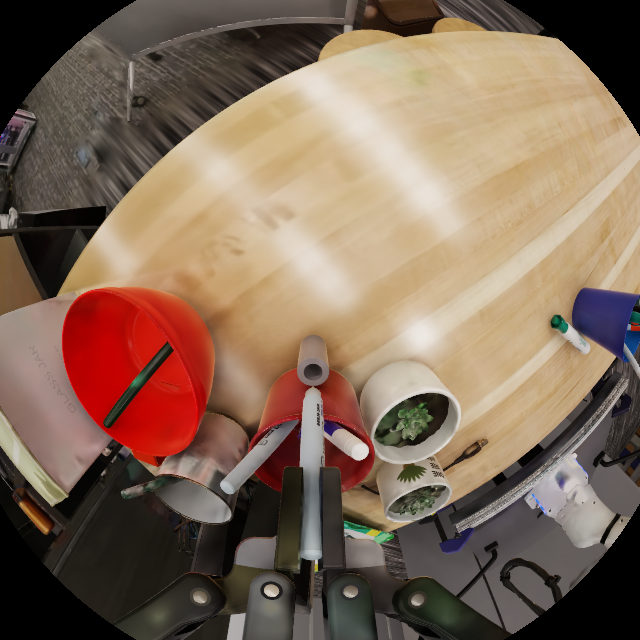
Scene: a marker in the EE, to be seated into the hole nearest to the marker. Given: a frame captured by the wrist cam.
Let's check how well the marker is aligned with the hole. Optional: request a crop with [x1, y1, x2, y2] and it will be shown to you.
[240, 340, 340, 440]
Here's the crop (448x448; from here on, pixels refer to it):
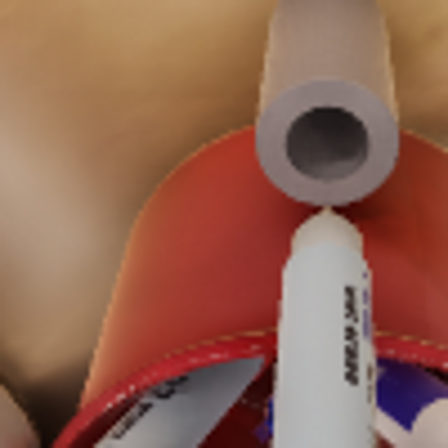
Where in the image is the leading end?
[327, 210]
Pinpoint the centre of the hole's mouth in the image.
[327, 144]
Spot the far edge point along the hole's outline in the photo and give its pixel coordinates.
[327, 181]
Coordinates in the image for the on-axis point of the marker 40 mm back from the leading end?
[325, 419]
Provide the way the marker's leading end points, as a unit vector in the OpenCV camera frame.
[-0.02, -0.31, 0.95]
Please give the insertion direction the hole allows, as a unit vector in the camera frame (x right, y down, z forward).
[-0.02, -0.27, 0.96]
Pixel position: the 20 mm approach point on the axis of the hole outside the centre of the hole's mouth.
[327, 211]
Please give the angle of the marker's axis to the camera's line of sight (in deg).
33°
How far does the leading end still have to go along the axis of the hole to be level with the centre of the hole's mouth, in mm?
26.6 mm
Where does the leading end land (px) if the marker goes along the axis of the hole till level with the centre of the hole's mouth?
[328, 121]
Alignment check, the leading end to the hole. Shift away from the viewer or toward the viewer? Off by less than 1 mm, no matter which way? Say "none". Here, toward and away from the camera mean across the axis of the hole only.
away
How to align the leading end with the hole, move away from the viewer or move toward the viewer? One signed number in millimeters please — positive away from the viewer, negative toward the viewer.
4.1
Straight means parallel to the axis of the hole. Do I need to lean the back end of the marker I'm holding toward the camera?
Yes.
